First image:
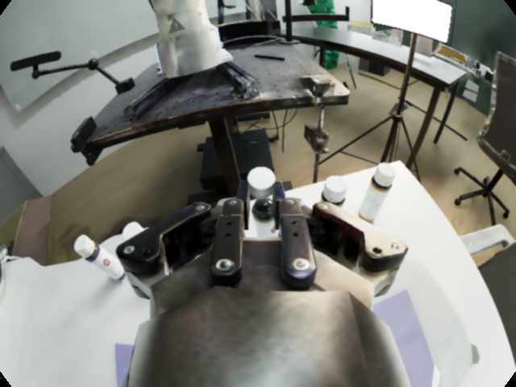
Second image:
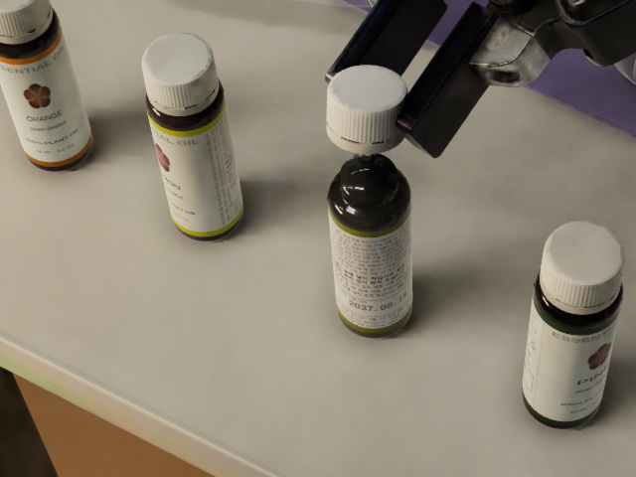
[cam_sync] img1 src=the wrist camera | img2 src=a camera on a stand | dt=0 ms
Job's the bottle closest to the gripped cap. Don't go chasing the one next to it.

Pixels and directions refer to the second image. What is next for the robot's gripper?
Swing the gripped cap's rear end 3 degrees left and 12 degrees towards the camera, pivoting on its leading end. Then push it straight on.
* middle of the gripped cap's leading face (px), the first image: (261, 187)
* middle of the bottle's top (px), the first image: (263, 203)
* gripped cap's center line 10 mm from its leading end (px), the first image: (261, 180)
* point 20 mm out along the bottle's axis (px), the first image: (261, 188)
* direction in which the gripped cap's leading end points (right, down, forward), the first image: [0.00, 0.49, 0.87]
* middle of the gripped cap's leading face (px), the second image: (366, 129)
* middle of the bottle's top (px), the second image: (368, 175)
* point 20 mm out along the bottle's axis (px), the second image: (366, 130)
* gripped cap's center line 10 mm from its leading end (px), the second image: (367, 99)
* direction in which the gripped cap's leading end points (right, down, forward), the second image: [0.00, 0.73, 0.69]
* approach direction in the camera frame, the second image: [0.05, 0.56, 0.82]
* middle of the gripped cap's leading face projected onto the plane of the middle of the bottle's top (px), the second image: (368, 176)
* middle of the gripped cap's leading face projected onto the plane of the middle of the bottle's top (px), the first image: (263, 203)
